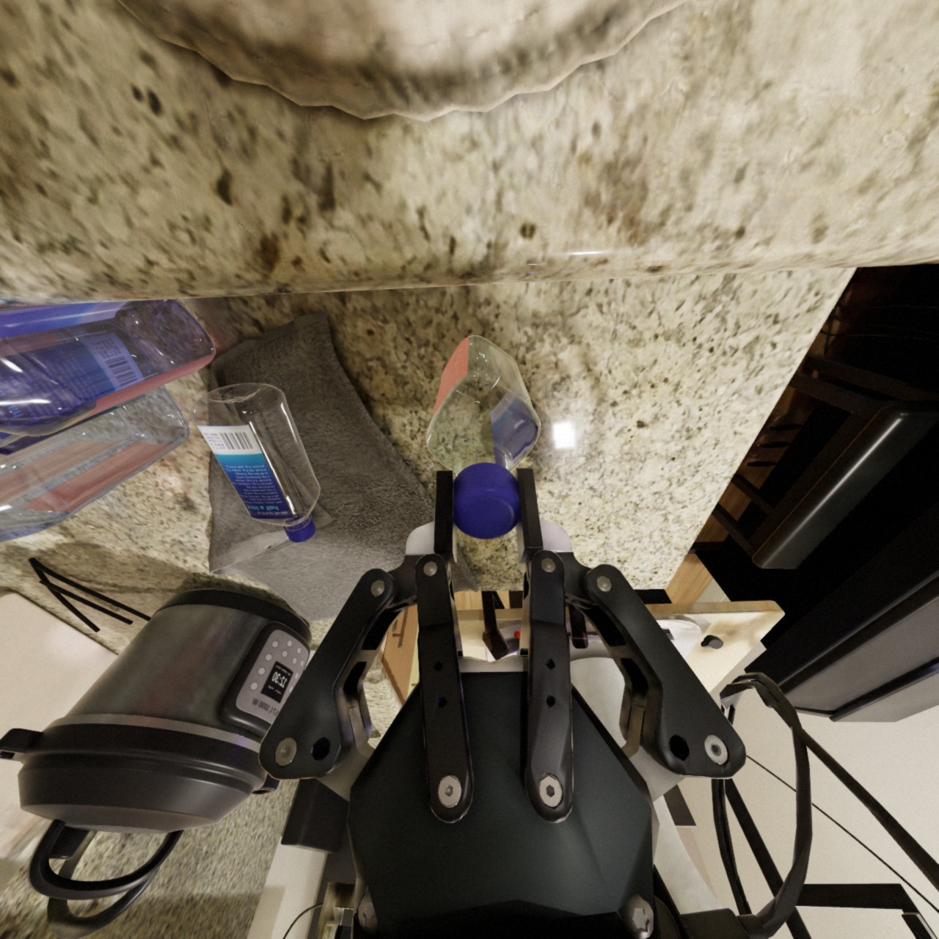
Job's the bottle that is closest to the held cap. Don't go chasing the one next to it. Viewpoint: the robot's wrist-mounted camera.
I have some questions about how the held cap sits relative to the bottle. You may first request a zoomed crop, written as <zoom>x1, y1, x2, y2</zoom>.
<zoom>410, 430, 530, 550</zoom>
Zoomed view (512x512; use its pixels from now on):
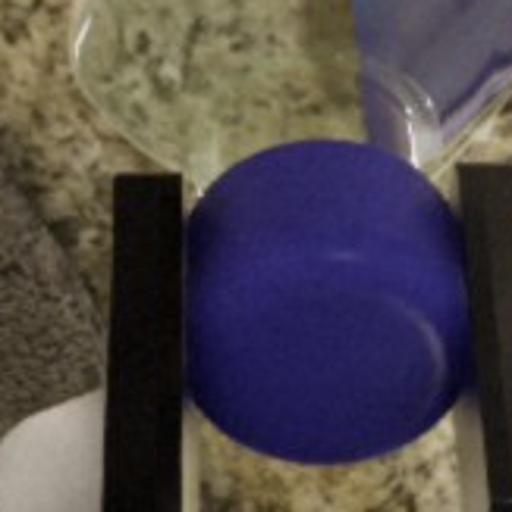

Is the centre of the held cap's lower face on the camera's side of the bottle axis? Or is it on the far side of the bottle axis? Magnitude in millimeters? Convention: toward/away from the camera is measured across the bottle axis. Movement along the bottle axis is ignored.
0.3 mm to the camera's side

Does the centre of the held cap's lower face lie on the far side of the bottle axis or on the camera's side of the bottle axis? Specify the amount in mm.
0.3 mm to the camera's side

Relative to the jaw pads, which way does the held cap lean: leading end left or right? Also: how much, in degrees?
0°

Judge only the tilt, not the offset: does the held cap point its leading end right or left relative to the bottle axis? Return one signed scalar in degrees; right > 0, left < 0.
0
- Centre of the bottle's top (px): (319, 227)
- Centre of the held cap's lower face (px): (320, 255)
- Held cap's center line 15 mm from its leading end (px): (325, 341)
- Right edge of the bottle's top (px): (430, 222)
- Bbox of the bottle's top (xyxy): [209, 137, 430, 309]
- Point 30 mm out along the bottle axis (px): (329, 419)
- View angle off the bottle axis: 38°
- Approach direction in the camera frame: [0.01, -0.58, 0.81]
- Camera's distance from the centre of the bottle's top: 14.9 cm
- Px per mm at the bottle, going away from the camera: 6.7
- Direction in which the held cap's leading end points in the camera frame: [0.01, -0.53, 0.85]
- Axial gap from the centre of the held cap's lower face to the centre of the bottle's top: 5.4 mm
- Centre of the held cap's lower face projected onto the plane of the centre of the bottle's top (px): (318, 225)
